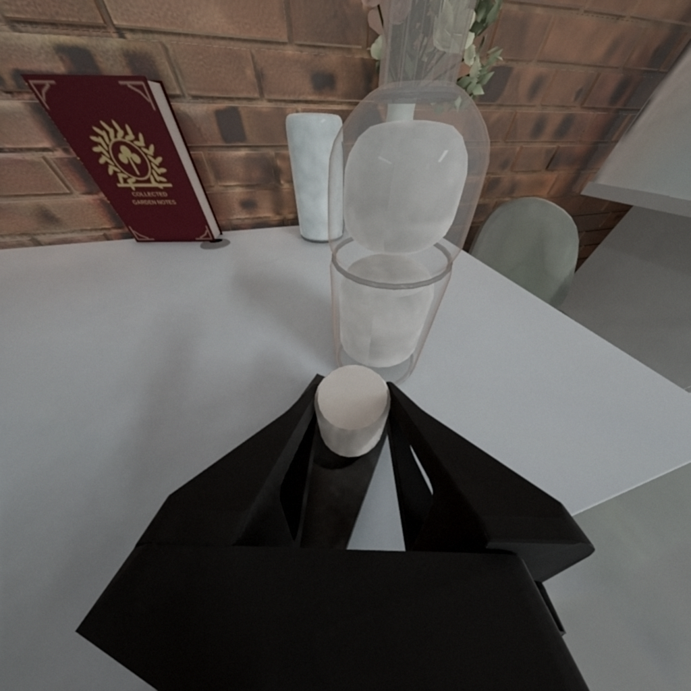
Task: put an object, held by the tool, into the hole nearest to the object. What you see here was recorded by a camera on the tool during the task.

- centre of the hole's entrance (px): [336, 429]
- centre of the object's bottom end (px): [351, 420]
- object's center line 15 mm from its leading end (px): [352, 408]
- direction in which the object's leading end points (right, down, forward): [0.01, 0.69, 0.73]
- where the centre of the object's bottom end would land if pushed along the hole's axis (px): [351, 430]

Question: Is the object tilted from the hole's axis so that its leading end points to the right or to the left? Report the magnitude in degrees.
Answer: 0.9 degrees right
